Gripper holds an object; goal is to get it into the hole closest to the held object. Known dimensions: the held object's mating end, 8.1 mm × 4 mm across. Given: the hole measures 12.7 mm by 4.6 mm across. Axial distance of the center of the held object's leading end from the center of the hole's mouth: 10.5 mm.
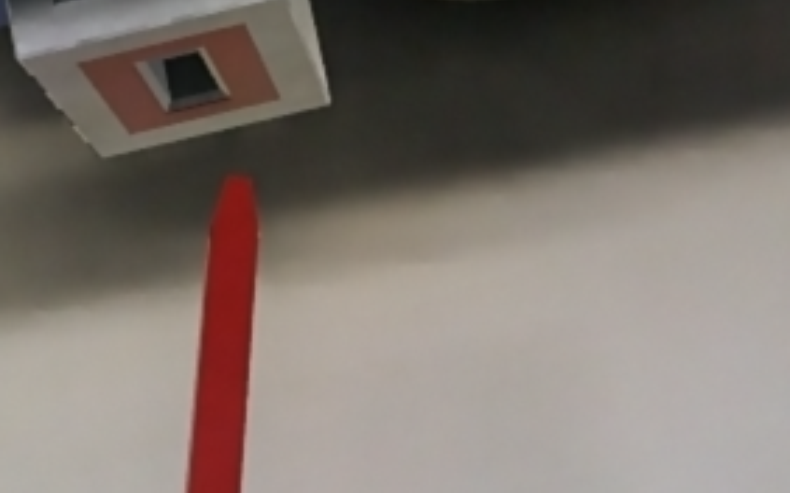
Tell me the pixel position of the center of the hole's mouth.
(183,80)
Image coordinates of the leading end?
(236,192)
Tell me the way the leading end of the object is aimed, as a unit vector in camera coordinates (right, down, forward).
[0.07, -0.88, 0.48]
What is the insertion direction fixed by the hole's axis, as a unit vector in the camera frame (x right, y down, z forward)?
[-0.19, -0.95, 0.26]
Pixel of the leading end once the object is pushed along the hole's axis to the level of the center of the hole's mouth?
(213,74)
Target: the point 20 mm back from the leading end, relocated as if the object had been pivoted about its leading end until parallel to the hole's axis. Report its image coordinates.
(282,425)
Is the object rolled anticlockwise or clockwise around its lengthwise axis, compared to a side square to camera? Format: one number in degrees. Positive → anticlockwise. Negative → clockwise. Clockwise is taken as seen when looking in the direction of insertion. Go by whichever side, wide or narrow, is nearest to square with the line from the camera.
-2
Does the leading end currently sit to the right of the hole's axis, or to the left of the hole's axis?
Right
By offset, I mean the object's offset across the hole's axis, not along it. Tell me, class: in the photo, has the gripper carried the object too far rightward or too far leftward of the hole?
It has carried it too far rightward.
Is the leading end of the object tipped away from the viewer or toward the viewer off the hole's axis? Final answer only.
Away
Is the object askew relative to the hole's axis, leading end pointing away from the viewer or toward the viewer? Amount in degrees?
Away, 14°
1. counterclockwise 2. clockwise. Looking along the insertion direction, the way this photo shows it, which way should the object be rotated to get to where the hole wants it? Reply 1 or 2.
1
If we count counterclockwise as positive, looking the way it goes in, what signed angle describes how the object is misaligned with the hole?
-14°
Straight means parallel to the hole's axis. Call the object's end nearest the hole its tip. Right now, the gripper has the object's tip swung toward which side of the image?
Right
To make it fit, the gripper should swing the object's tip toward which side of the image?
Left
